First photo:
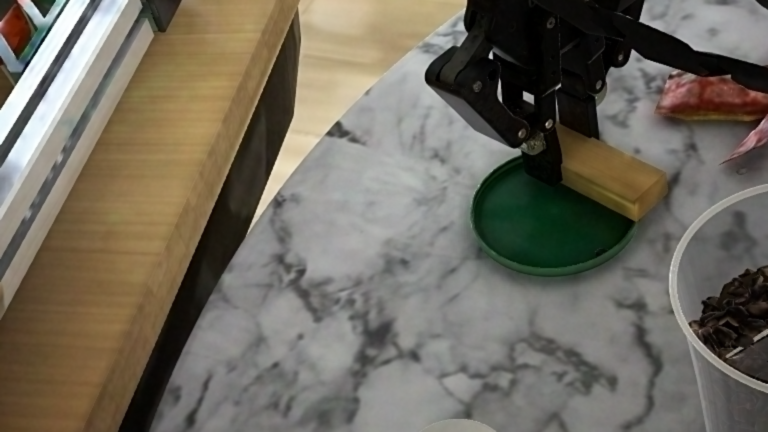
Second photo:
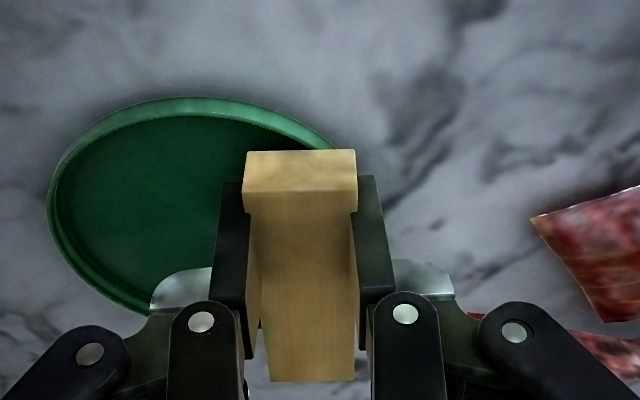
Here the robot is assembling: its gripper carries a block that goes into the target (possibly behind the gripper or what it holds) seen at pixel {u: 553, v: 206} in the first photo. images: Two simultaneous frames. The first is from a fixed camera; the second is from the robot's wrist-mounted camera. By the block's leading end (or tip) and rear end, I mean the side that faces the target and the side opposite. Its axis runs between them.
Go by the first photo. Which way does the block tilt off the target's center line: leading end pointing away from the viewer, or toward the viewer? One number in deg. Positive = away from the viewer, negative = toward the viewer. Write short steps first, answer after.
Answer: If it were straight, the block would be seen about 45° from end-on
It's seen about 47° from end-on
Its rear end leans 47 - 45 = 2° away from the viewer, so its leading end points toward the viewer
=> -2
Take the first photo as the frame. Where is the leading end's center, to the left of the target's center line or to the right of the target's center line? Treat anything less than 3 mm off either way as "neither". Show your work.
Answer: Leading end at (593, 178), target at (553, 206)
Gap along the axis ≈ 2.8 mm
Pushed straight in, it lands at (593, 181)
Its miss has a component of 42.8 px to the right
Scale that way ≈ 1.97 px/mm
Offset = 42.8 / 1.97 = 21.7 mm
=> Right
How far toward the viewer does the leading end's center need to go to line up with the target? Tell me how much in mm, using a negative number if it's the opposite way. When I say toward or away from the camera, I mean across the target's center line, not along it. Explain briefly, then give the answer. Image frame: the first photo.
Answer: The first photo: leading end at (593, 178), target at (553, 206)
The second photo: leading end at (307, 259), target at (212, 241)
Let g be the gap along the axis, d the offset away from the first photo's camera, and s the offset to the right in the first photo
s ≈ 21.8 mm
In the first photo it looks 11.8 mm out along the axis: 0.69 g + 0.72 d - 0.02 s = 11.8
In the second photo it looks 1.4 mm out along the axis: 0.75 g - 0.56 d + 0.34 s = 1.4
Solving: g = 2.7 mm, d = 14.4 mm
=> +14.4
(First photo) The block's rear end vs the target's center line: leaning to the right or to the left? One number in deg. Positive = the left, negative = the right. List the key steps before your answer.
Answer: Leading end at (593, 178)
10 mm back along its center line: (591, 164)
If it were straight, that would be at (592, 164)
The difference has a component of 0.7 px to the left
At about 1.99 px/mm, that's 0.7 / 1.99 = 0.4 mm
Its rear end leans asin(0.4 / 10) = 2° that way, so its leading end points to the right
=> +2
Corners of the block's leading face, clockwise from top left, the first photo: (523, 164), (554, 137), (668, 193), (636, 222)
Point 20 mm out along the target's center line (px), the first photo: (550, 178)
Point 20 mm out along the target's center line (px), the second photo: (203, 302)
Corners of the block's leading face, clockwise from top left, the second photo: (246, 150), (354, 147), (352, 340), (272, 341)
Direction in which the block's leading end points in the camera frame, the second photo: [0.00, -0.67, 0.74]
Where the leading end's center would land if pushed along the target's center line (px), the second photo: (307, 251)
